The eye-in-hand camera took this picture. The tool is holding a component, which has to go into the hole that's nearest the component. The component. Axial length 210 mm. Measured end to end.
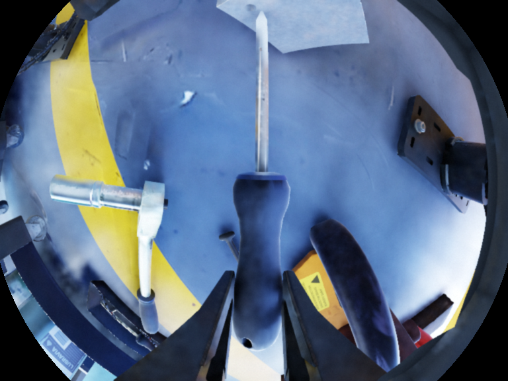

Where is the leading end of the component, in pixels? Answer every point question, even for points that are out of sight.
(261, 11)
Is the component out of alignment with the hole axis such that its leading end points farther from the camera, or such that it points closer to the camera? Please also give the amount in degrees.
6.2 deg farther
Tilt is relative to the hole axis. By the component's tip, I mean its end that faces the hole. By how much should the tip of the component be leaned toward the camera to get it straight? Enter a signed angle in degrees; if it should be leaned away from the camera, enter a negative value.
6.2°
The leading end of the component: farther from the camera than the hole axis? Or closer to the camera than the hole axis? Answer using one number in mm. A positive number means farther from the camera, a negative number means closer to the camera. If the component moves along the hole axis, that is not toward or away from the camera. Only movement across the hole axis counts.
+3.4
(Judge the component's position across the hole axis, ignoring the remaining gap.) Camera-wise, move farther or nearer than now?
Nearer
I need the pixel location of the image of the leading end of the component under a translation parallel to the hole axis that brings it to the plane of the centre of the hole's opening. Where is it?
(261, 11)
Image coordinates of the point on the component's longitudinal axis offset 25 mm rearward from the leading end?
(261, 40)
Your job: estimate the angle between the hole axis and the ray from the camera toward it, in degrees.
46.2
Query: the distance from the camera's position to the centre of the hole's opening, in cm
12.0 cm
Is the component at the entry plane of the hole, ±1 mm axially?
Yes
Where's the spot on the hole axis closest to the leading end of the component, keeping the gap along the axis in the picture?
(250, 8)
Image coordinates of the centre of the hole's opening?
(250, 7)
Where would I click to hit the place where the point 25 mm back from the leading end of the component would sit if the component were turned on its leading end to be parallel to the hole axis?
(261, 43)
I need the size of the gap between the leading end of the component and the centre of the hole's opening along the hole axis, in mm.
0.4
